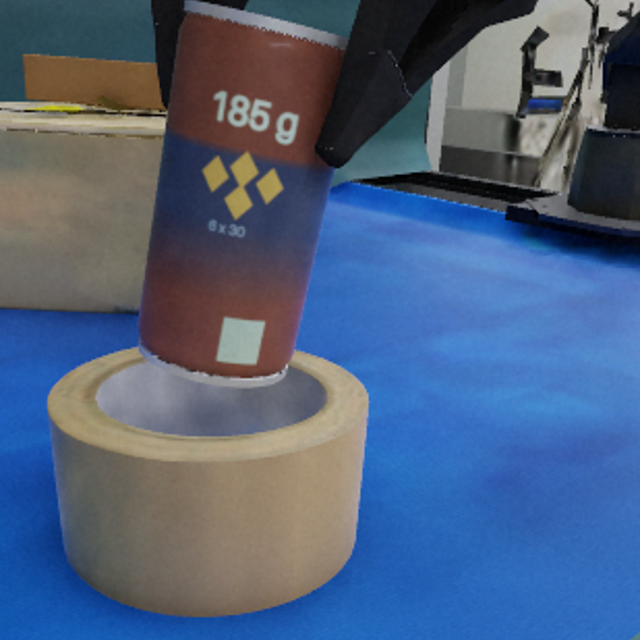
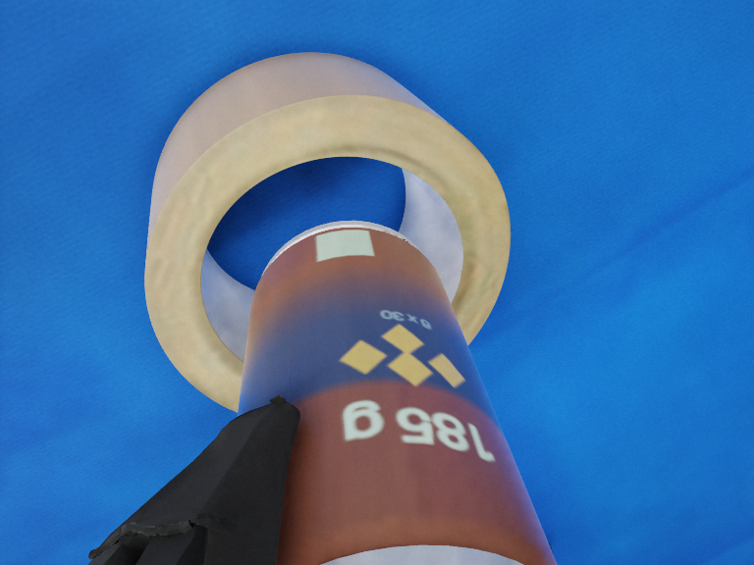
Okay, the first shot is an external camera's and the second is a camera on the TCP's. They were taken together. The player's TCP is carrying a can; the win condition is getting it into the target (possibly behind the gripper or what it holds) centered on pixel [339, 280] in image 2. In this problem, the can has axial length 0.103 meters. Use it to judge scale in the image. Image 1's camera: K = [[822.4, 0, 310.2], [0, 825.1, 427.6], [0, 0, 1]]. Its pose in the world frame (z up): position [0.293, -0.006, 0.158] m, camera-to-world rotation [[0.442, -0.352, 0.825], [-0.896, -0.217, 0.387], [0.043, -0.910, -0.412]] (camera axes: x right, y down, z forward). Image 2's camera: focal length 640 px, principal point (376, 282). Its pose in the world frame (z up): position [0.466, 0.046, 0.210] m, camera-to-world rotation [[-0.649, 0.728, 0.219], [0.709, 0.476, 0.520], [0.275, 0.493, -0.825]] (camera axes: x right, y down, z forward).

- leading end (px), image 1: (213, 356)
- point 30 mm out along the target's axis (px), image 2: (366, 338)
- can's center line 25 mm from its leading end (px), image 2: (355, 357)
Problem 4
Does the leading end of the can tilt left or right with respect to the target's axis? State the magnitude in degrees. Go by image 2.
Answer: 9° right
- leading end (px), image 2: (348, 304)
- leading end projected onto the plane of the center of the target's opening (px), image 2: (338, 283)
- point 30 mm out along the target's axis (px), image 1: (212, 305)
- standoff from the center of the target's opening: 11.9 mm
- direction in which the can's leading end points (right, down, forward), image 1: [-0.22, 0.89, 0.39]
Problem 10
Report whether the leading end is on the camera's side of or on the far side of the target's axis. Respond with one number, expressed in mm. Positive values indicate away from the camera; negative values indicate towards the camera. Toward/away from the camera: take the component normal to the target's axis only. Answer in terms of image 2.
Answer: 1.0
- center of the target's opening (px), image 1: (213, 391)
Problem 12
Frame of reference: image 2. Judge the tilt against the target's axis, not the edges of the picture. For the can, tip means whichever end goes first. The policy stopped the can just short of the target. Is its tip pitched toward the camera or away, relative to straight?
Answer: Its tip is pitched away from the camera.
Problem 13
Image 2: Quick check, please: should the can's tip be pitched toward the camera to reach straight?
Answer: Yes
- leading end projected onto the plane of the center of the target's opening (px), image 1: (213, 389)
